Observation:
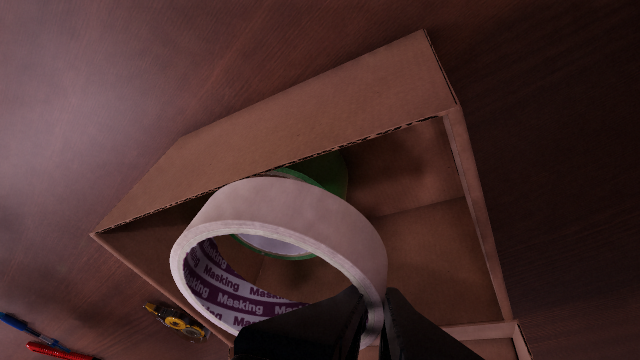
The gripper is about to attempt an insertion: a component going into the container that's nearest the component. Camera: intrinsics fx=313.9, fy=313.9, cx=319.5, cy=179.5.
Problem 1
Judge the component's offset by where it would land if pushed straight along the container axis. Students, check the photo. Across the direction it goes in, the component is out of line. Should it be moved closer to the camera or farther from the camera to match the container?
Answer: Farther

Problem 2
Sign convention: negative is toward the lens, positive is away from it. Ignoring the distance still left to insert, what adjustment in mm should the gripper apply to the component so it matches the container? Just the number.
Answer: 23.1

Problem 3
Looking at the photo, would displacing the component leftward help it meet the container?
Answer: No

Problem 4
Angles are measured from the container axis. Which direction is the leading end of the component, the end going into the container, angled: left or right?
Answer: right
